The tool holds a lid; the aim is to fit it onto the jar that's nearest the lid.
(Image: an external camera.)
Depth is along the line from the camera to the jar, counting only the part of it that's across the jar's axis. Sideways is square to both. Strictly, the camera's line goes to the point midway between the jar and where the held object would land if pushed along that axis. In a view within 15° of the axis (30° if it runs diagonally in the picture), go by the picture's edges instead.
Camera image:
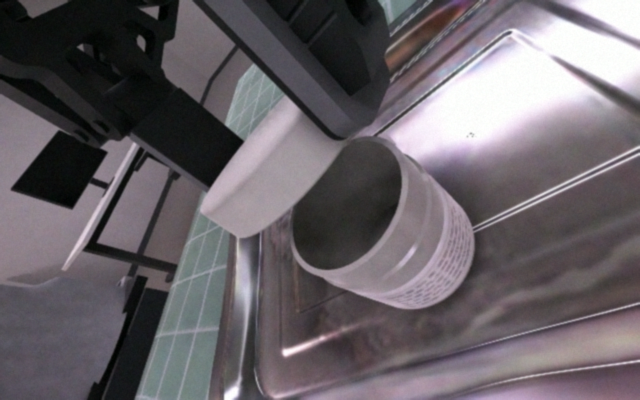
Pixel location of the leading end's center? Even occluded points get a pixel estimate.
[293, 159]
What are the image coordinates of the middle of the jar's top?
[338, 200]
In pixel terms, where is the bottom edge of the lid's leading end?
[234, 230]
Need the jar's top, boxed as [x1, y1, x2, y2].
[288, 136, 407, 275]
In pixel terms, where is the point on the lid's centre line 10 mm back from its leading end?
[266, 135]
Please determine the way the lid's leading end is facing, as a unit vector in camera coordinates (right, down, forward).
[0.70, 0.59, 0.40]
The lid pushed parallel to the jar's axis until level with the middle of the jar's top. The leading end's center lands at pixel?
[332, 185]
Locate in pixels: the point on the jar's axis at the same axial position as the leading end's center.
[297, 174]
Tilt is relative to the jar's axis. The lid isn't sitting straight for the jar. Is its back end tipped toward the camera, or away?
Away
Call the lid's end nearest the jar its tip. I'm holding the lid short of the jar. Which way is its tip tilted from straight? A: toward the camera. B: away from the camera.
A
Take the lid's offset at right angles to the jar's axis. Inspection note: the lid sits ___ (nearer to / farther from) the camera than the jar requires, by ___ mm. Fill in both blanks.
Farther from, 7 mm
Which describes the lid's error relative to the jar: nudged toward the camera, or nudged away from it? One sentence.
It's nudged away from the camera.
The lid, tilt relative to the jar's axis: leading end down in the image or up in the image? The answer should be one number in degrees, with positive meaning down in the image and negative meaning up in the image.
+7
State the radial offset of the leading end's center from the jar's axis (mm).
8
